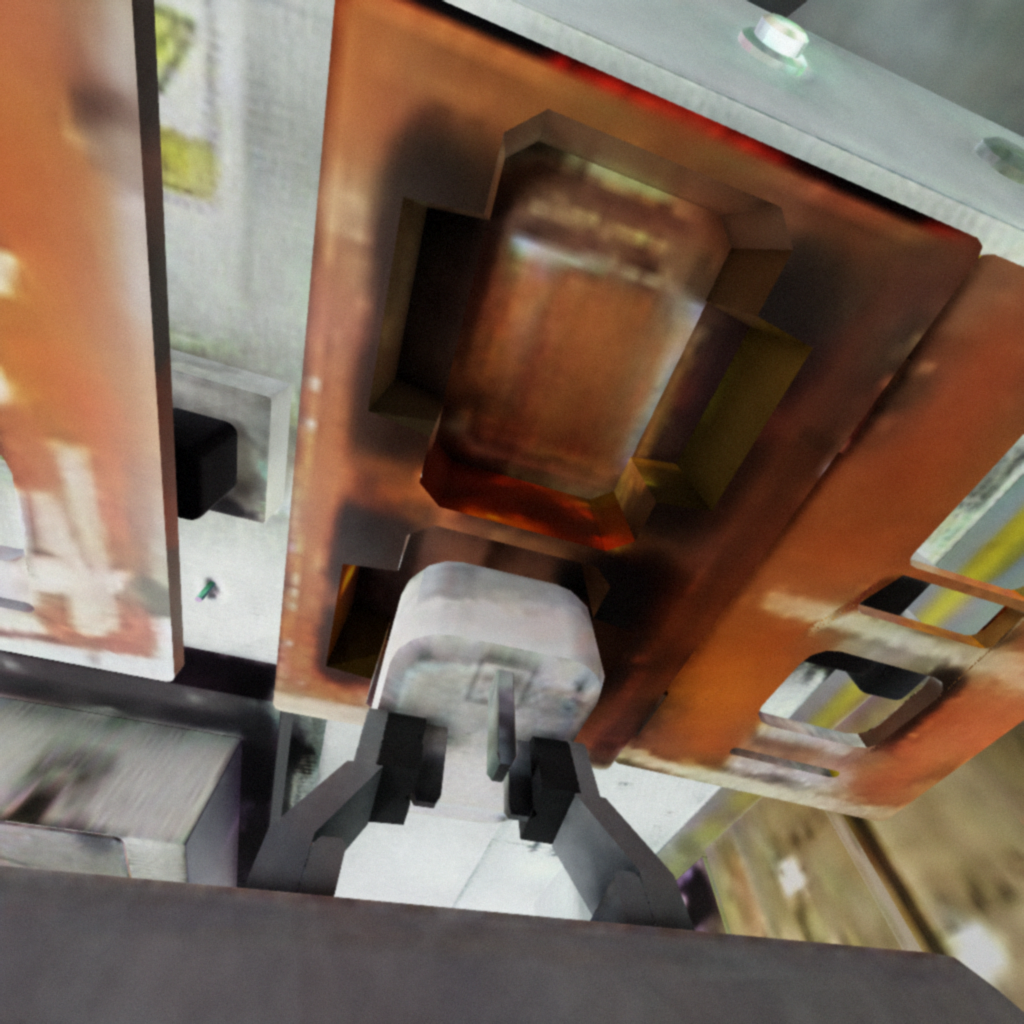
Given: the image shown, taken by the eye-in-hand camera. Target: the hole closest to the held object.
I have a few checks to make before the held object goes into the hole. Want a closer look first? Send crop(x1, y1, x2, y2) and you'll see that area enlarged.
crop(80, 400, 700, 1020)
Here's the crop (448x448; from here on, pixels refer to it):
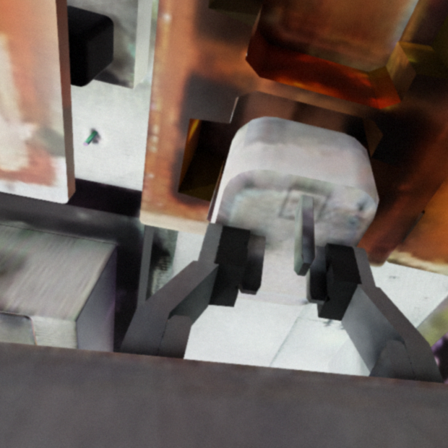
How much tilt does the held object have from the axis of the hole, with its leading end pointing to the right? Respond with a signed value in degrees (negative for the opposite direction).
-1
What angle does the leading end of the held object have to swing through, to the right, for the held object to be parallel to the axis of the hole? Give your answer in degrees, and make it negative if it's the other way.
1
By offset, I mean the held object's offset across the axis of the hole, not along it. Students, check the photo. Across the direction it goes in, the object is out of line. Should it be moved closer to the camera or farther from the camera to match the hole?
Closer
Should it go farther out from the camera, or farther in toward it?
Farther in toward the camera, 3 mm.
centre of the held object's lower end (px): (285, 188)
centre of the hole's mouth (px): (287, 180)
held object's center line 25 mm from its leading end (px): (282, 238)
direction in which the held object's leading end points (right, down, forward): [-0.02, -0.50, 0.86]
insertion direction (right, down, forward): [-0.01, -0.50, 0.86]
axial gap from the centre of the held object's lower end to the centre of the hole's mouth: 1 mm
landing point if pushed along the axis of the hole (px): (285, 185)
